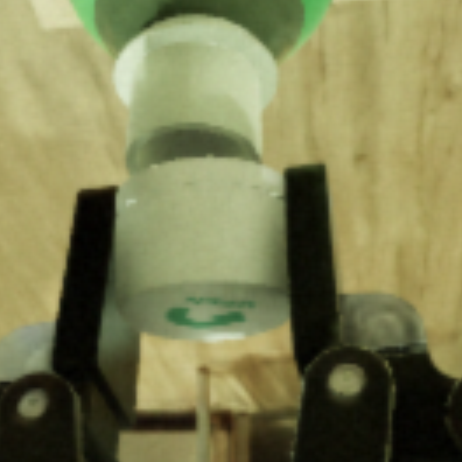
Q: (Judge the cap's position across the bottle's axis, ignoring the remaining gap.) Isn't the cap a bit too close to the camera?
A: Yes

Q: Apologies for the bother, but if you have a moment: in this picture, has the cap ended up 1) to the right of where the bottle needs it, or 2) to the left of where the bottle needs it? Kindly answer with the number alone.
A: 1

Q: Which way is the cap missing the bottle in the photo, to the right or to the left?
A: It's missing it to the right.

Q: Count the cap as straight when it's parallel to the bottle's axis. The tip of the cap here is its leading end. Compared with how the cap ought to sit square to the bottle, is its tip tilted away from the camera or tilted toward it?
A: Toward it

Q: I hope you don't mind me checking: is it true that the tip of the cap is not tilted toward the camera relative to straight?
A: No

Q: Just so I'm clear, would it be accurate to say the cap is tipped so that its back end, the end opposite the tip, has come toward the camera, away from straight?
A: No

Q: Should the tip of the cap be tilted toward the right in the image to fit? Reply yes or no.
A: yes
